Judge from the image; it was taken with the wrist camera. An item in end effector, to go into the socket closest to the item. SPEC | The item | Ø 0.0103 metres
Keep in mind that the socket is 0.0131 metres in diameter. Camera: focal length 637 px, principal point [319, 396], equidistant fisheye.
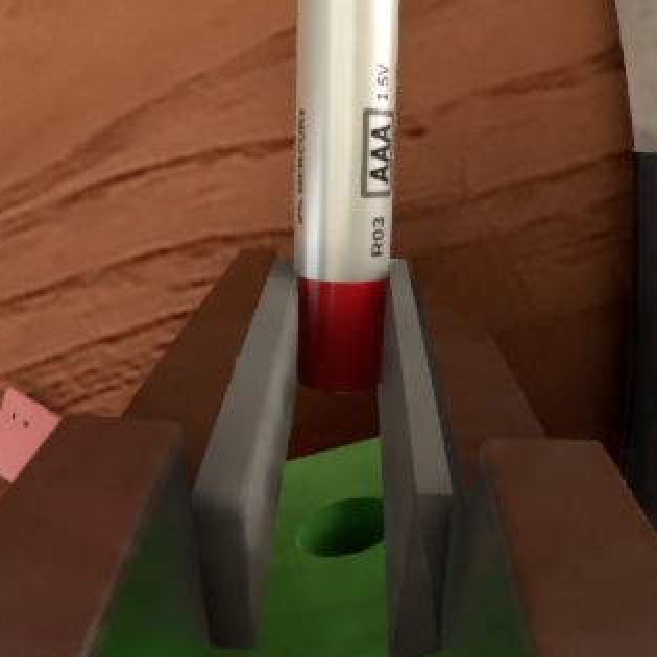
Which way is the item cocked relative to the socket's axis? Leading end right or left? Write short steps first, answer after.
Leading end at [337, 386]
30 mm back along its center line: [345, 117]
If it were straight, that would be at [268, 128]
The difference has a component of 74.7 px right
At about 9.5 px/mm, that's 74.7 / 9.5 = 7.9 mm
Its back end leans asin(7.9 / 30) = 15° that way, so its leading end points left
Answer: Left
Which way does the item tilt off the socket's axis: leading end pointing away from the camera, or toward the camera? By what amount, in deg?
Away, 5 degrees
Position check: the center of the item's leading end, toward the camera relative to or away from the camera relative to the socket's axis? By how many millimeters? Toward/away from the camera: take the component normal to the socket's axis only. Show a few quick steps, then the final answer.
Leading end at [337, 386], socket at [347, 525]
Gap along the axis ≈ 16.9 mm
Pushed straight in, it lands at [369, 510]
Its miss has a component of 8.3 px away from the camera
Scale that way ≈ 4.02 px/mm
Offset = 8.3 / 4.02 = 2.1 mm
Answer: Away, 2.1 mm
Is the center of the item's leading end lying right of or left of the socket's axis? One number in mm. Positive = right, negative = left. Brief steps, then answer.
Leading end at [337, 386], socket at [347, 525]
Gap along the axis ≈ 16.9 mm
Pushed straight in, it lands at [369, 510]
Its miss has a component of 25.9 px right
Scale that way ≈ 8.08 px/mm
Offset = 25.9 / 8.08 = 3.2 mm
Answer: 3.2
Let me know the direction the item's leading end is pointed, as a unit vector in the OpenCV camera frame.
[-0.02, 0.92, 0.40]
